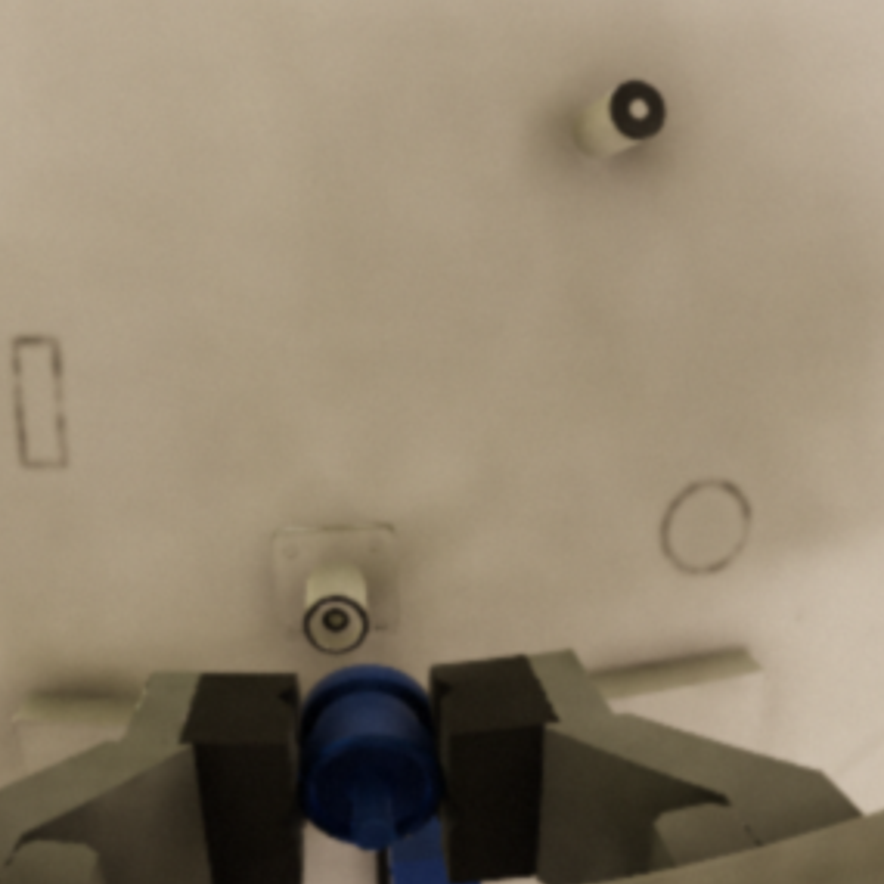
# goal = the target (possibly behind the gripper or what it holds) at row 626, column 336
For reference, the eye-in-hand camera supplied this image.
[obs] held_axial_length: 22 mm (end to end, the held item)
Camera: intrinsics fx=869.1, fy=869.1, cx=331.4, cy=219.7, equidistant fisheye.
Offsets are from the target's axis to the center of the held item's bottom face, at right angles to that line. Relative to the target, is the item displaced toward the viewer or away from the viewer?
Away from the viewer
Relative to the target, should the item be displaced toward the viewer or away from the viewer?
Toward the viewer
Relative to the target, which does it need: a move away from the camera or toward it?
toward
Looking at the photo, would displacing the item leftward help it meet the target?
Yes
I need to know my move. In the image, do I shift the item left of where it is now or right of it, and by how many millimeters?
Left of it, 3.2 mm
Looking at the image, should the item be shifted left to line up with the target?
Yes
